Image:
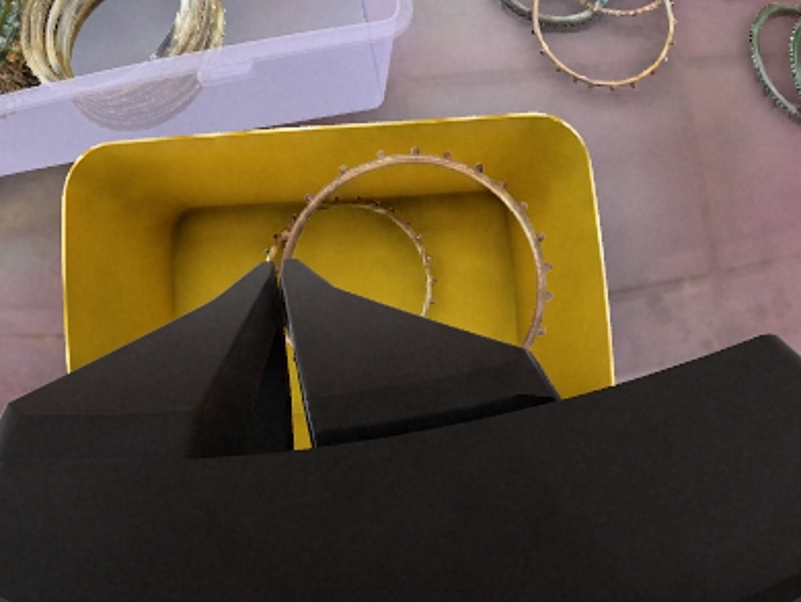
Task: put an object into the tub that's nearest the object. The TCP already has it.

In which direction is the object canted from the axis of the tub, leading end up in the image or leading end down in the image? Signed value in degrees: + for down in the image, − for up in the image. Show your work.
Leading end at (412, 288)
10 mm back along its center line: (412, 293)
If it were straight, that would be at (415, 287)
The difference has a component of 5.4 px down in the image
At about 5.29 px/mm, that's 5.4 / 5.29 = 1.0 mm
Its tail end leans asin(1.0 / 10) = 6° that way, so its leading end points up in the image
Answer: -6

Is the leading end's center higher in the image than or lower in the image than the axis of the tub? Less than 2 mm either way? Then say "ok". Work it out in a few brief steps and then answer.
Leading end at (412, 288), tub at (325, 310)
Gap along the axis ≈ 6.9 mm
Pushed straight in, it lands at (410, 288)
Its miss has a component of 22.6 px up in the image
Scale that way ≈ 4.59 px/mm
Offset = 22.6 / 4.59 = 4.9 mm
Answer: Higher

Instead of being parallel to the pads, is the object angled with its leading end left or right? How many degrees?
Can't tell exactly from this view: probably between 11 deg left and 28 deg right. I'd look again from closer, or from another side.
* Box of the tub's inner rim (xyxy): [70, 114, 611, 477]
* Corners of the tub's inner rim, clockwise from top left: (70, 150), (578, 114), (611, 453), (82, 477)
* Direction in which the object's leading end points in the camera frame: [0.07, 0.14, 0.99]
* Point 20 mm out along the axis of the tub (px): (315, 313)
